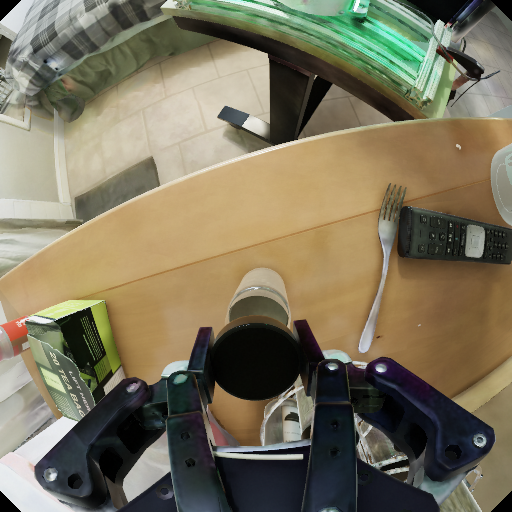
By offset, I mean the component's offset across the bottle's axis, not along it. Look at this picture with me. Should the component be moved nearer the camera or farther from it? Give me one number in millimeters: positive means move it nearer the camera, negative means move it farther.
+7 mm
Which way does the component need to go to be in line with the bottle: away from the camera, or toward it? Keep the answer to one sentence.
It needs to go toward the camera.
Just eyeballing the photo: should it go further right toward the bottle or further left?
It should go further left.
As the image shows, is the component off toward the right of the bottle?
Yes
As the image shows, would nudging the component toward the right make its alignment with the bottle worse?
Yes
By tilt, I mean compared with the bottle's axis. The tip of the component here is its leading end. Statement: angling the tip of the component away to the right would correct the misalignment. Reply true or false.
true
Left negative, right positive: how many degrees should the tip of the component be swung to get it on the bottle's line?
4°
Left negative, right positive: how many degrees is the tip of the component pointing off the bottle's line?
-4°
